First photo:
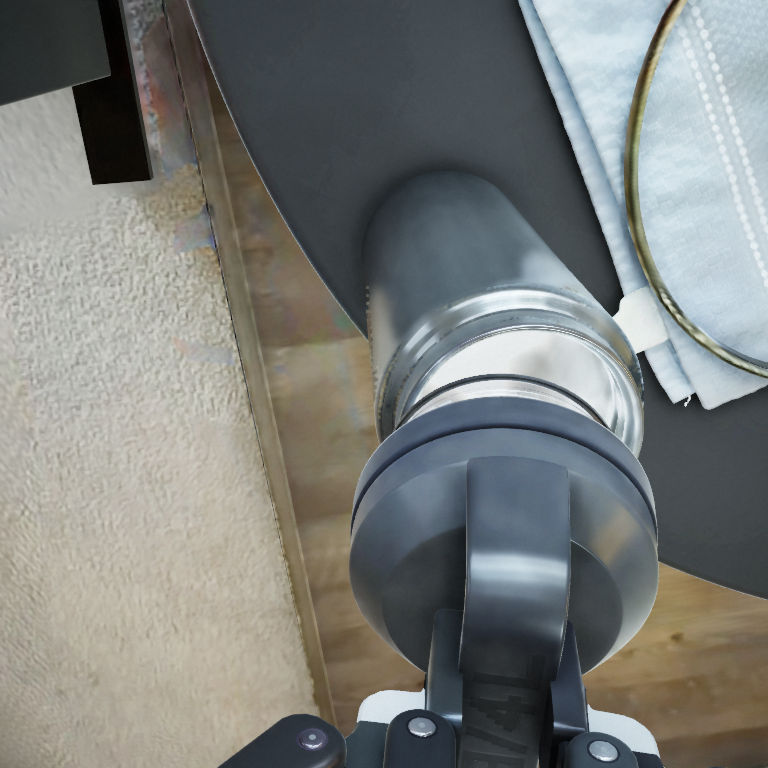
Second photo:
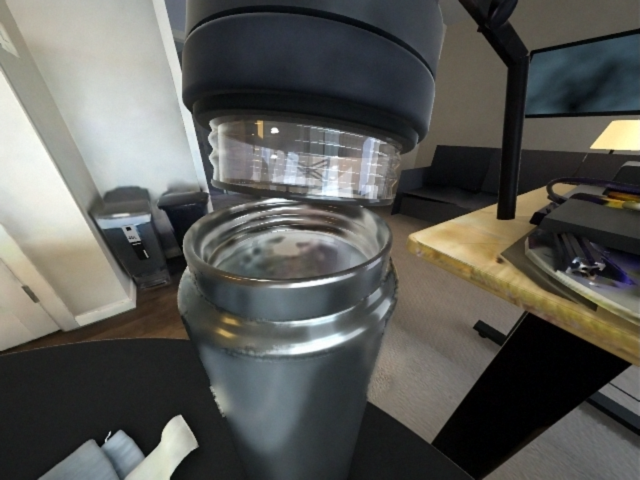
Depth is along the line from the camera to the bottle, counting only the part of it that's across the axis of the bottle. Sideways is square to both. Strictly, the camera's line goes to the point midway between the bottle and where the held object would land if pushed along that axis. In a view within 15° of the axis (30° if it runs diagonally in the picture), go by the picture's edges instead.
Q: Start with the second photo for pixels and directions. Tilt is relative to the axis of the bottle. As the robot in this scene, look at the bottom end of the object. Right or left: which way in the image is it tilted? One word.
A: left
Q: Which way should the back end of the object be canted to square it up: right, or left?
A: It should be canted left.
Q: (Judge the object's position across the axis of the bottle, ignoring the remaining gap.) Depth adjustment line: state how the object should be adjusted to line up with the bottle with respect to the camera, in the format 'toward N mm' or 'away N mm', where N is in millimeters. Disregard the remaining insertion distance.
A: toward 7.8 mm
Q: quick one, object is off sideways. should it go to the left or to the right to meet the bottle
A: to the left
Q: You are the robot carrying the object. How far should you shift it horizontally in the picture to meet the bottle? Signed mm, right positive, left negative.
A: -4.8 mm
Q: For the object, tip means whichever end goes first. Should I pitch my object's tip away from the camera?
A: Yes.
